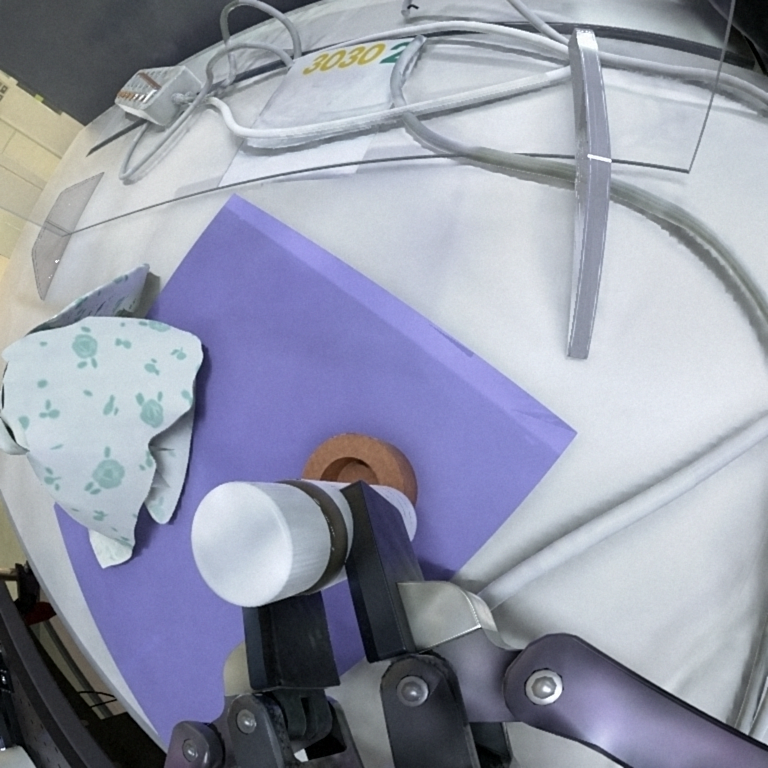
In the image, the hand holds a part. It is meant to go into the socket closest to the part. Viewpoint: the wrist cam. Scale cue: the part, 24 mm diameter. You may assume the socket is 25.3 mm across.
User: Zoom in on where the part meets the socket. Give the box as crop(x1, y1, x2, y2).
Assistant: crop(150, 270, 560, 680)
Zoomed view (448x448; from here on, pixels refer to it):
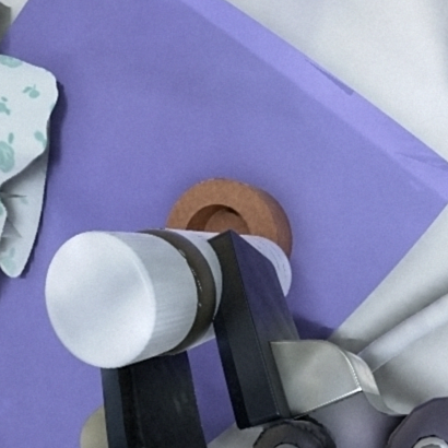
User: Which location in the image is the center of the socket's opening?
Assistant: (216, 241)
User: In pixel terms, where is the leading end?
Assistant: (255, 274)
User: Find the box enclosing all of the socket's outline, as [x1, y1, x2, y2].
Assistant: [183, 204, 251, 278]
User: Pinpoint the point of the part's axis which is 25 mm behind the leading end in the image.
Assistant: (224, 280)
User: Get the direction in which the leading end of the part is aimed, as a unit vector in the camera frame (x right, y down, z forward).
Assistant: [0.31, 0.26, 0.92]
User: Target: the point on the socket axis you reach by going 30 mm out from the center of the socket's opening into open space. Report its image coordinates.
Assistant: (166, 241)
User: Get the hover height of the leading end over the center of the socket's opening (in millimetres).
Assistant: 7.1
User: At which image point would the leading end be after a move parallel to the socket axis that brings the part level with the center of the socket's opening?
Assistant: (263, 272)
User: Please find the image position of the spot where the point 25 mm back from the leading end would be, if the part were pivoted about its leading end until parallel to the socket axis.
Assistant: (217, 282)
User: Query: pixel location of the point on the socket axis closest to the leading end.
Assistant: (206, 241)
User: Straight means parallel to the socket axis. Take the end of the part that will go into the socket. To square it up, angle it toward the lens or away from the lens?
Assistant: Toward the lens
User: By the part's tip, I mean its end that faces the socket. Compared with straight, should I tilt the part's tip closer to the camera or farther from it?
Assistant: Closer to the camera.
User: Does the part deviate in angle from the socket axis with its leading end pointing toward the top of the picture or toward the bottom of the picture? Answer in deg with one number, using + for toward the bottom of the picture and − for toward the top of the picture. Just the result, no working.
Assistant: 1
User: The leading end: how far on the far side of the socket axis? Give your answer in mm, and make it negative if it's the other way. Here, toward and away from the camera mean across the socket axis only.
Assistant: -15.6
